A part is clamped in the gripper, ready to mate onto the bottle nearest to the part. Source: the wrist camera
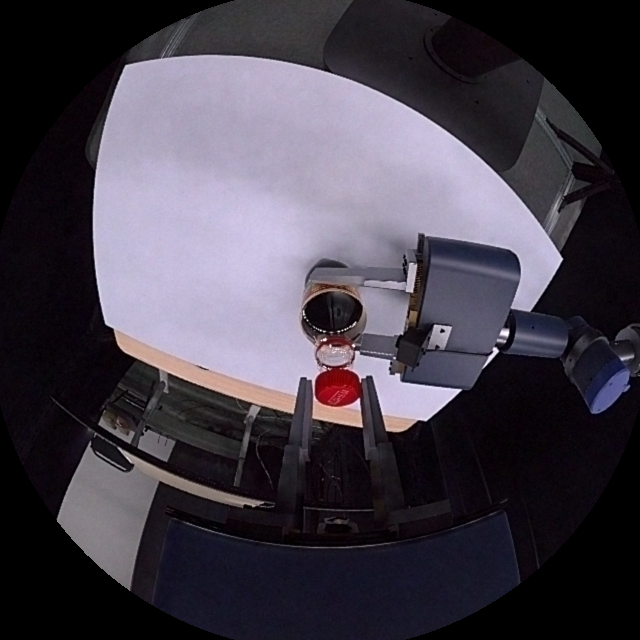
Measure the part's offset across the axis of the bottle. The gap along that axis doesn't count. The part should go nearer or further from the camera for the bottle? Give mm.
Further, 1.9 mm.

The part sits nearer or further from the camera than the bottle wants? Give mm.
Nearer, 1.9 mm.

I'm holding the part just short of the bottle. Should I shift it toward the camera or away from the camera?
I should shift it away from the camera.

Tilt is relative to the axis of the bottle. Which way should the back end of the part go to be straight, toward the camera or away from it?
Toward the camera, by 6°.
